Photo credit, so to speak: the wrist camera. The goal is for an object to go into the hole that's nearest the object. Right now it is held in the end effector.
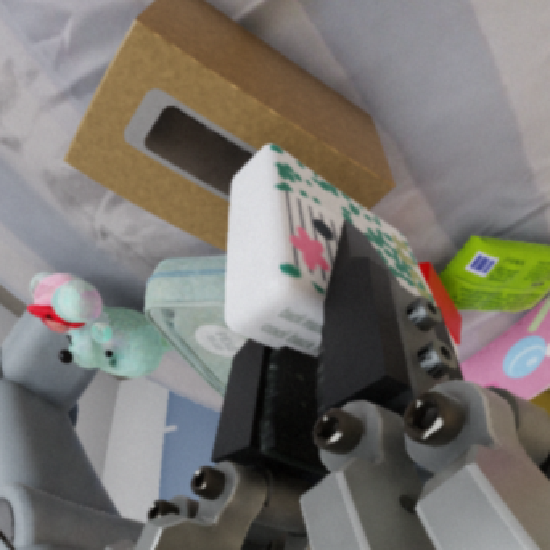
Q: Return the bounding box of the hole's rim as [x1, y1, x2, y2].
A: [140, 102, 318, 224]
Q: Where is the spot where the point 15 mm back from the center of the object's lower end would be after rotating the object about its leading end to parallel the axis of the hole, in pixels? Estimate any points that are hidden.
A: (328, 248)
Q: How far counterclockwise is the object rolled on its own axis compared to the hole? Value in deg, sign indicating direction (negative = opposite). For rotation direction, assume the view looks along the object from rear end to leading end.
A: -6
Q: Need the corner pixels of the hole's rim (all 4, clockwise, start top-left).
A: (168, 102), (318, 191), (284, 224), (140, 145)
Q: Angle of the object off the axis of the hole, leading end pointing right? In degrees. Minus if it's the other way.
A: -3
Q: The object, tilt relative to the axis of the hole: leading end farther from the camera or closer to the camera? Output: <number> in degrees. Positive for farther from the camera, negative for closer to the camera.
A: 5
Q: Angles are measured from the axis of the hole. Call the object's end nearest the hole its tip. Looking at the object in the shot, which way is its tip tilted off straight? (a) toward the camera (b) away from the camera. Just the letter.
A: b
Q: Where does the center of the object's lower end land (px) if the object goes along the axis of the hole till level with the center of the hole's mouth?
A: (318, 166)
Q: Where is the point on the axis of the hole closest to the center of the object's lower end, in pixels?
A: (223, 214)
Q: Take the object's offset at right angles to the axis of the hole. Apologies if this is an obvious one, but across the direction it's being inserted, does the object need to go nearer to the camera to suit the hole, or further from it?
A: further
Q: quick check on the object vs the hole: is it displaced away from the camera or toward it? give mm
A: toward the camera, 3.0 mm
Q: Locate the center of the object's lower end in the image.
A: (323, 210)
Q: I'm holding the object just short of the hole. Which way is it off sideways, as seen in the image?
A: Right.
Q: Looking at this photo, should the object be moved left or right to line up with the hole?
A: It should be moved left.
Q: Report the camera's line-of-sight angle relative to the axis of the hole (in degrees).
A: 39 degrees
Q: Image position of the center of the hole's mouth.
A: (230, 170)
